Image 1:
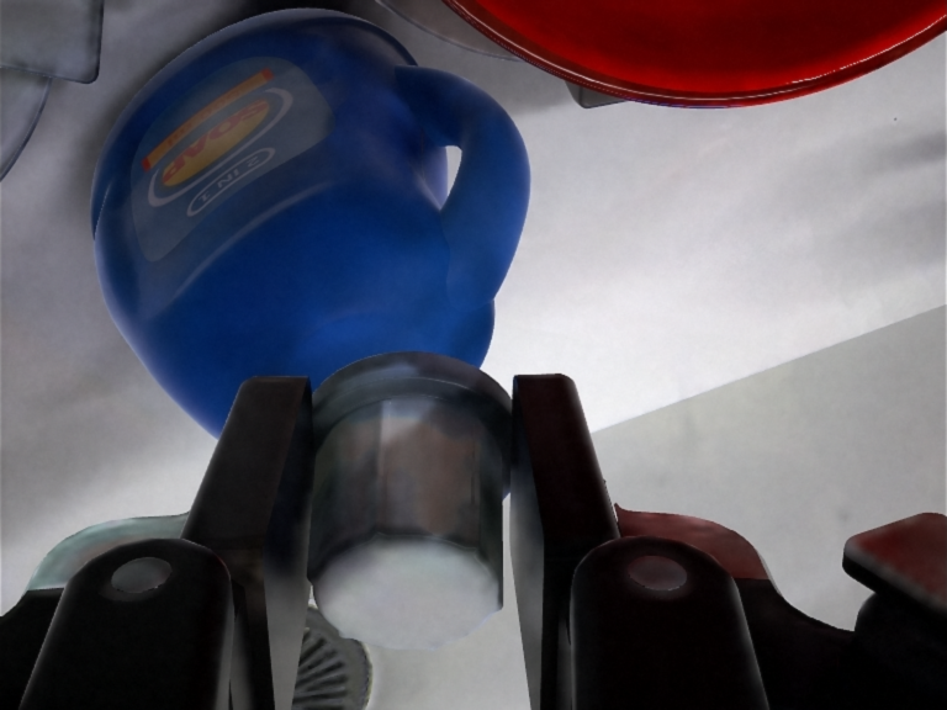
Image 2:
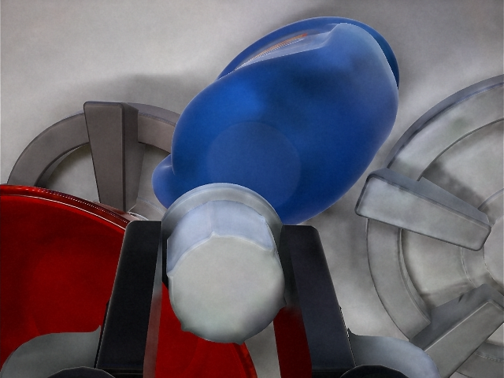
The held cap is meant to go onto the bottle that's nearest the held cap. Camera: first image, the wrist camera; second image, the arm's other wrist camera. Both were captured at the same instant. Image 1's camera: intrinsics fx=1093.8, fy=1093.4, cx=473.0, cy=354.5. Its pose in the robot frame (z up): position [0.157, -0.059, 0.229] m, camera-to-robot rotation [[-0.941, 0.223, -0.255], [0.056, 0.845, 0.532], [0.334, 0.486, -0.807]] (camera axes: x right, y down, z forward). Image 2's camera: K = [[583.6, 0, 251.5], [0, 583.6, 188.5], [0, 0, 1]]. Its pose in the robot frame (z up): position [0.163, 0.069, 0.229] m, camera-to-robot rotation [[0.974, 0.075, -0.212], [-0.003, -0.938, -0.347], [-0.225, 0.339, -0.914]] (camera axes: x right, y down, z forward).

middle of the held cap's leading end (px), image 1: (411, 433)
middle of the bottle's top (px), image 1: (362, 385)
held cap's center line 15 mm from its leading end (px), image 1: (408, 530)
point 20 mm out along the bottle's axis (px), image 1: (402, 466)
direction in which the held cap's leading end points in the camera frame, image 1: [-0.02, -0.64, 0.77]
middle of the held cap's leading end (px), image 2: (220, 245)
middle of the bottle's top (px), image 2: (250, 169)
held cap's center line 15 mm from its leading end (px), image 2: (224, 271)
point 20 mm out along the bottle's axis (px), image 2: (228, 199)
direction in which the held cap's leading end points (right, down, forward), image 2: [-0.10, -0.22, 0.97]
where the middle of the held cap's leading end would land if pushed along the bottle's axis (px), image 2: (248, 201)
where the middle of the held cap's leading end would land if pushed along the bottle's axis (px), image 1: (359, 334)
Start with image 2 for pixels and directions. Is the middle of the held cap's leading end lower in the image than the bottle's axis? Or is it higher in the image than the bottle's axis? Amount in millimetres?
8.2 mm lower
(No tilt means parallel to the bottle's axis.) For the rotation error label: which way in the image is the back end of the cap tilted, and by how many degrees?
Right, 19°
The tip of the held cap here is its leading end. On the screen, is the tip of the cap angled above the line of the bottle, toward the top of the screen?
No
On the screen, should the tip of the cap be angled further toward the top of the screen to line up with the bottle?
Yes
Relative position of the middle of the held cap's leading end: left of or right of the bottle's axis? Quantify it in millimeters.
0.5 mm left
